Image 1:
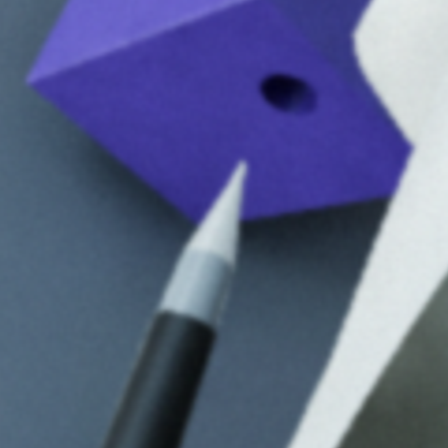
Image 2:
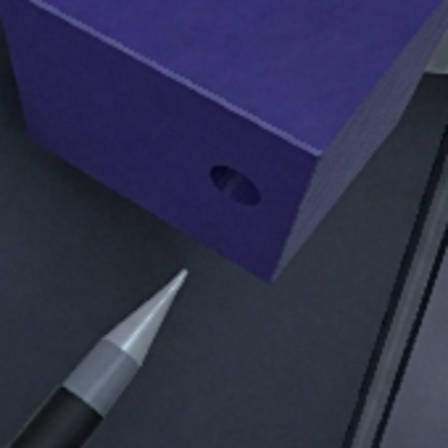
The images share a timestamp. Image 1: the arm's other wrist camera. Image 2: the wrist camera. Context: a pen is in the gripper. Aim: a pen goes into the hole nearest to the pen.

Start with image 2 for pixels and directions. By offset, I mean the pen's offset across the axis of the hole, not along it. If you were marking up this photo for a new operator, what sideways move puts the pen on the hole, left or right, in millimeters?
Left, 2.0 mm
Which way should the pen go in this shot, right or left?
It should go left.
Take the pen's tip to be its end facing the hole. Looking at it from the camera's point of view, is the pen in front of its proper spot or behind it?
front
